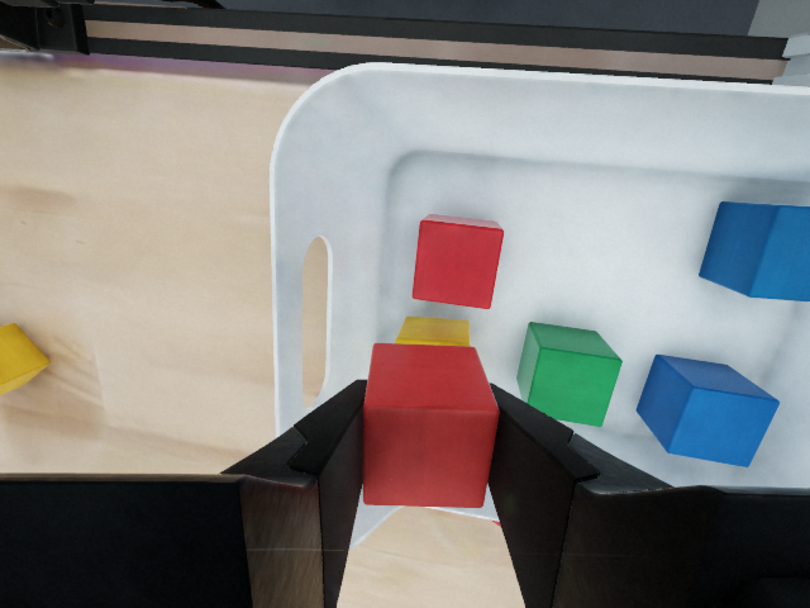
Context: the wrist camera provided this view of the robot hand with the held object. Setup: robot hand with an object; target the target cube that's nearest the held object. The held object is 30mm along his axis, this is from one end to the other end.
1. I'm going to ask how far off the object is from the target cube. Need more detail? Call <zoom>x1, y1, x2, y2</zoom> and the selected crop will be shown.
<zoom>280, 150, 610, 480</zoom>
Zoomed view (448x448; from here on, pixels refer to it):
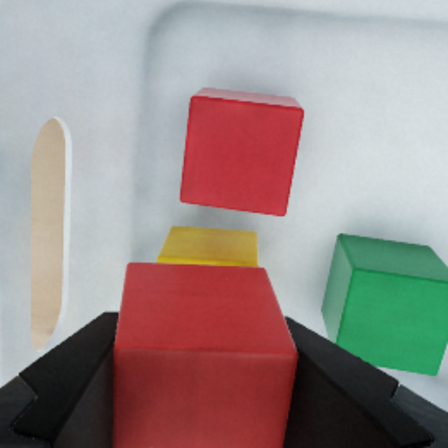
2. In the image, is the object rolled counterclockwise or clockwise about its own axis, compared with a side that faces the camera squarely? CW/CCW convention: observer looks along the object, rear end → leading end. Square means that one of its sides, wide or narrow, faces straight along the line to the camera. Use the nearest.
Clockwise
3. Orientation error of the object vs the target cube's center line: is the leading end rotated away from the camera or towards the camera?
Towards
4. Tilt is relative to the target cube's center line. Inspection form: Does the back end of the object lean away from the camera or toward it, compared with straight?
The back end leans 2.6° away from the camera.
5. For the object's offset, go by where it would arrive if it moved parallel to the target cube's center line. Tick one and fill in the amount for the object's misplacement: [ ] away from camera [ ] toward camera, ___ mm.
Toward camera, 15.5 mm
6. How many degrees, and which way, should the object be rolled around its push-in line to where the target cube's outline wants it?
2.1° counterclockwise.
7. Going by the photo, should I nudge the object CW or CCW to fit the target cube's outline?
Nudge it 2.1° CCW.
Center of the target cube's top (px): (204, 306)
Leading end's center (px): (192, 321)
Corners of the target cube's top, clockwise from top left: (155, 256), (259, 264), (252, 355), (154, 345)
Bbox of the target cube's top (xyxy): [154, 256, 259, 355]
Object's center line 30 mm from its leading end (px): (200, 422)
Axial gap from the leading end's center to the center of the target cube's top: 36.2 mm
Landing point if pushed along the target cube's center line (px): (206, 258)
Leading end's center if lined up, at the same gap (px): (191, 380)
